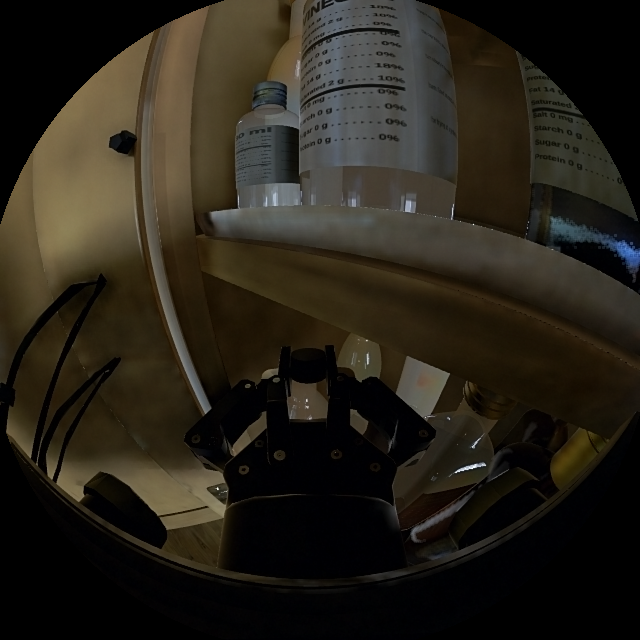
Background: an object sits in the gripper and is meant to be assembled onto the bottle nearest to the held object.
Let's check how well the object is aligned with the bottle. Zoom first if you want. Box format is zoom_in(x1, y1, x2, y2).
zoom_in(250, 320, 350, 420)
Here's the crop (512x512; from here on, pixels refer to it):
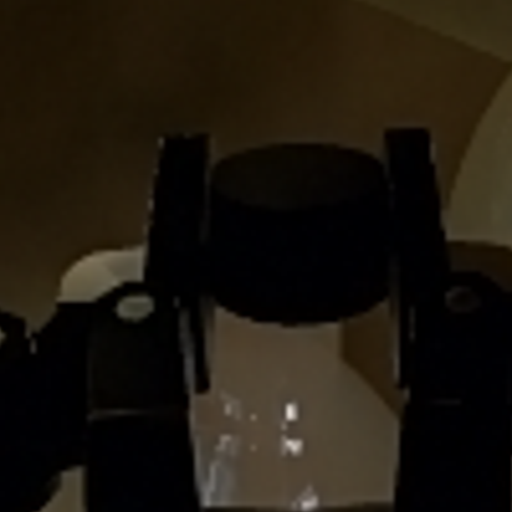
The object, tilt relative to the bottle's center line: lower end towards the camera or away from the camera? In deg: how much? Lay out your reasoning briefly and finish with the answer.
Lower end at (300, 282)
10 mm back along its center line: (298, 225)
If it were straight, that would be at (299, 235)
The difference has a component of 11.7 px away from the camera
At about 4.15 px/mm, that's 11.7 / 4.15 = 2.8 mm
Its upper end leans asin(2.8 / 10) = 16° that way, so its lower end points towards the camera
Final answer: Towards, 16°
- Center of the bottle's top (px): (263, 307)
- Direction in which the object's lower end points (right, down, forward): [0.02, 0.97, 0.23]
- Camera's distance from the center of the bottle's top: 19.3 cm
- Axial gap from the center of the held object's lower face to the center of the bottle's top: 5.0 mm
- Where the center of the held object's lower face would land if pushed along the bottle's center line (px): (301, 304)
